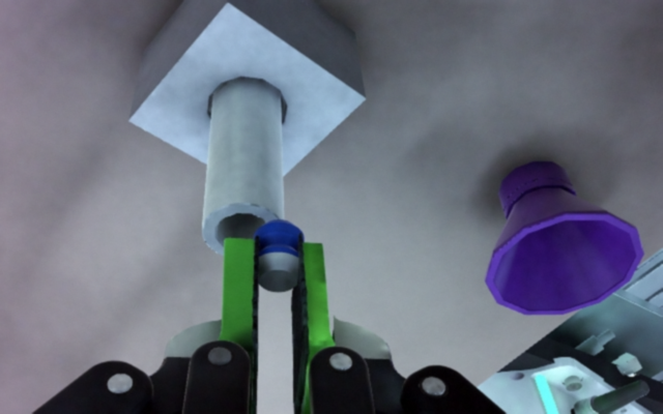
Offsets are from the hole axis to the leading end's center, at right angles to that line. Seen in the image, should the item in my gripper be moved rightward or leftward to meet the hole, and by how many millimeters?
Leftward, 9.4 mm
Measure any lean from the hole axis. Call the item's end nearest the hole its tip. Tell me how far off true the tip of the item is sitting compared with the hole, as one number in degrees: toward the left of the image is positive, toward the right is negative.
-2°
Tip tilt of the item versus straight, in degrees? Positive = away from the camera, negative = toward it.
-4°
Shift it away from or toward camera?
Away
